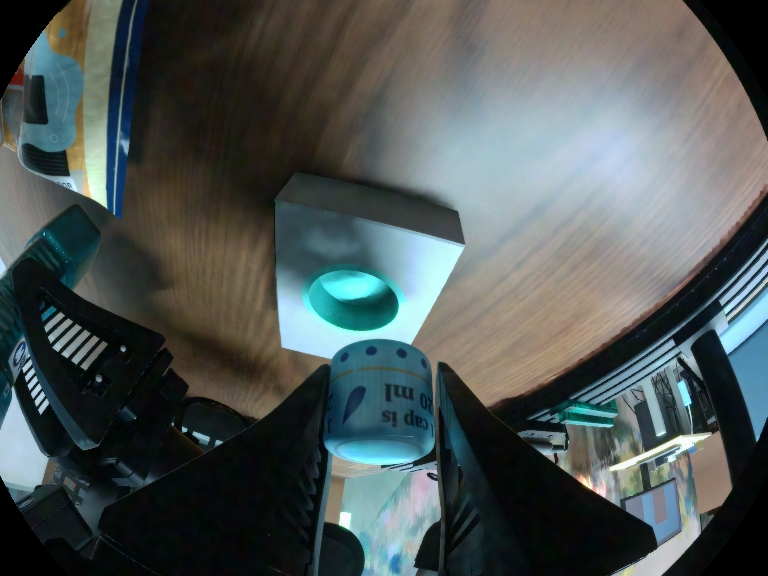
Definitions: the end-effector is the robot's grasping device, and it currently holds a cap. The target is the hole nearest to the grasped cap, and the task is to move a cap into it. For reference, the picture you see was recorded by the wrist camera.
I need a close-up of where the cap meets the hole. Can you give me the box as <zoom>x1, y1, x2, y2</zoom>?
<zoom>240, 180, 580, 520</zoom>
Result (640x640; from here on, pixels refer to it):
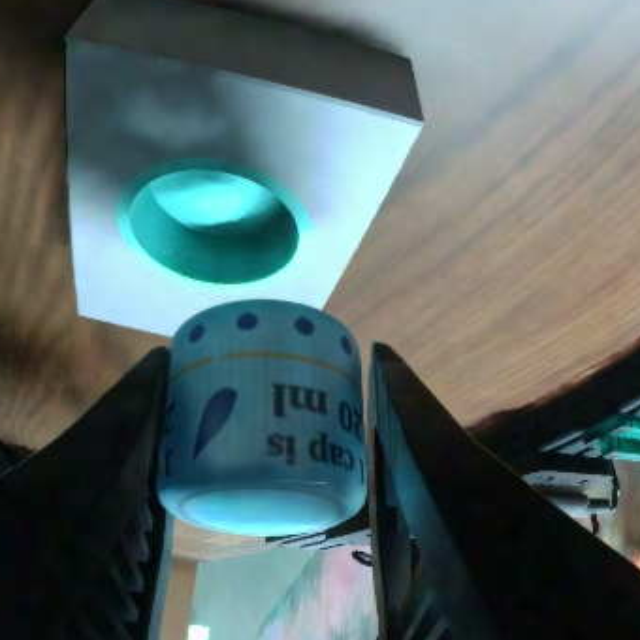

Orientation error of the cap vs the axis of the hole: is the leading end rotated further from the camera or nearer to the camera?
Further

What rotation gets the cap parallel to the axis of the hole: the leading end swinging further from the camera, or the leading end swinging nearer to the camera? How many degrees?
Nearer, 6°

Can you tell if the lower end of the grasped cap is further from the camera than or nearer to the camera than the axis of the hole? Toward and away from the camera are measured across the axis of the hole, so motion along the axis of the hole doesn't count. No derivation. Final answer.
Nearer

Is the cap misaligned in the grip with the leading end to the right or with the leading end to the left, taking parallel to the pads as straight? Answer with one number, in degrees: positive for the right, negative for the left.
0
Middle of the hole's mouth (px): (212, 233)
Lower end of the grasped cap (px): (264, 354)
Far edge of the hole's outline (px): (208, 282)
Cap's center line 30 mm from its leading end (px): (261, 513)
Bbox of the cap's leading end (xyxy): [170, 294, 358, 399]
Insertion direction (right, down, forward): [0.09, -0.71, 0.69]
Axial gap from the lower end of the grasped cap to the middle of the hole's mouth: 29 mm
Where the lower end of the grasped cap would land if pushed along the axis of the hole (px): (277, 233)
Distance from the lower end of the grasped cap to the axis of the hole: 14 mm
